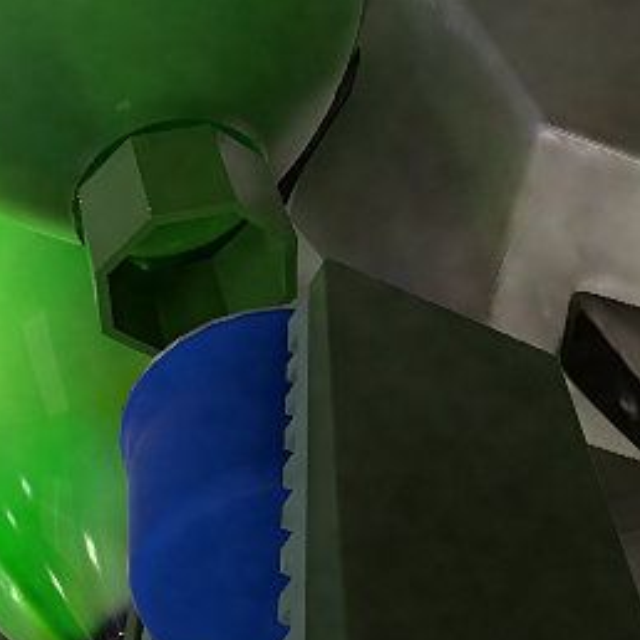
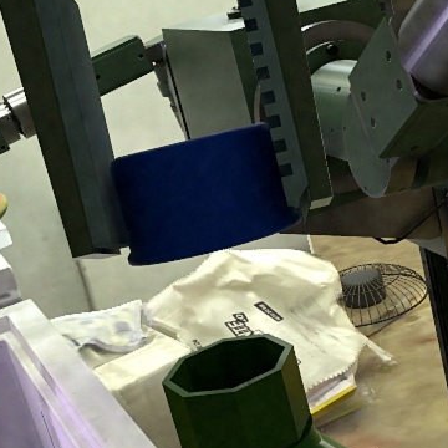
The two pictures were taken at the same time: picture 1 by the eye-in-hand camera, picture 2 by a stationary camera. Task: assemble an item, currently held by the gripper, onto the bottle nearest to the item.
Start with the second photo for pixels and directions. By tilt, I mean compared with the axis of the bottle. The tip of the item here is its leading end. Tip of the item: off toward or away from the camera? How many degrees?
Toward, 10°
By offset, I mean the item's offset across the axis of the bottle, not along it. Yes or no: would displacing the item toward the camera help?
No
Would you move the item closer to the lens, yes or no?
No
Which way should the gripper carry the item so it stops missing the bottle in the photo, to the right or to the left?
It should carry it to the left.
